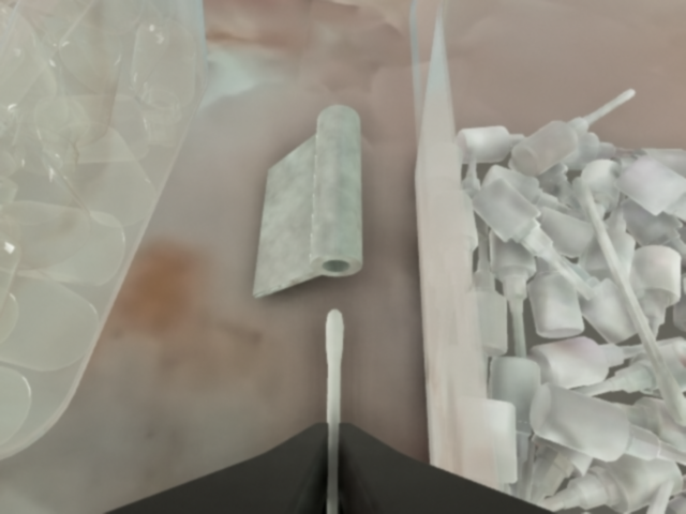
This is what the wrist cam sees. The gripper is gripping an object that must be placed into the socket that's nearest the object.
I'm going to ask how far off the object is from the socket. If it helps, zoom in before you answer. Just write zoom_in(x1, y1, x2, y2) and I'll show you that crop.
zoom_in(180, 180, 430, 430)
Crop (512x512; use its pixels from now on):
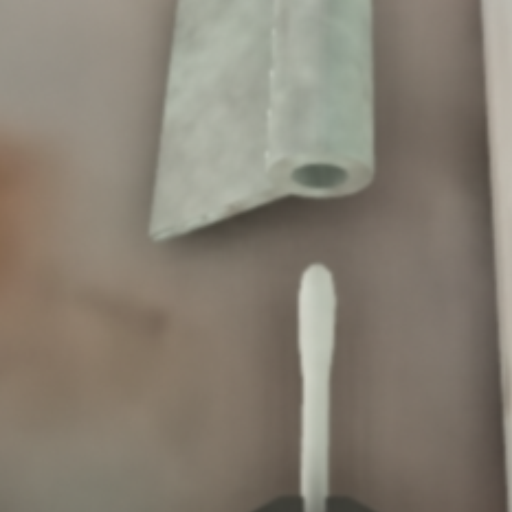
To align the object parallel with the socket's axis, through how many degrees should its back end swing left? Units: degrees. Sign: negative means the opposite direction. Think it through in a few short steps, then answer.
Leading end at (317, 265)
20 mm back along its center line: (315, 447)
If it were straight, that would be at (313, 446)
The difference has a component of 1.5 px right
At about 9.36 px/mm, that's 1.5 / 9.36 = 0.2 mm
Its back end leans asin(0.2 / 20) = 1° that way, so its leading end points left
=> 1
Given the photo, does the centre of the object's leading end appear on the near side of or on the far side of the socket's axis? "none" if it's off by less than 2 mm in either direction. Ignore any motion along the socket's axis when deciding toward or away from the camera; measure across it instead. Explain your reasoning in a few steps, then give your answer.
Leading end at (317, 265), socket at (319, 176)
Gap along the axis ≈ 9.9 mm
Pushed straight in, it lands at (319, 188)
Its miss has a component of 11.7 px to the far side
Scale that way ≈ 3.44 px/mm
Offset = 11.7 / 3.44 = 3.4 mm
=> Far side
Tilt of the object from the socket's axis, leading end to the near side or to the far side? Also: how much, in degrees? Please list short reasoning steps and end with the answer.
Leading end at (317, 265)
20 mm back along its center line: (315, 447)
If it were straight, that would be at (313, 446)
The difference has a component of 2.7 px to the far side
At about 1.02 px/mm, that's 2.7 / 1.02 = 2.6 mm
Its back end leans asin(2.6 / 20) = 7° that way, so its leading end points to the near side
=> Near side, 7°
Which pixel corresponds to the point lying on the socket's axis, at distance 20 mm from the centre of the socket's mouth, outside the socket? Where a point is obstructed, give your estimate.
(316, 344)
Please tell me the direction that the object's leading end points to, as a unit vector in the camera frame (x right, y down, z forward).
[0.00, -0.95, 0.32]
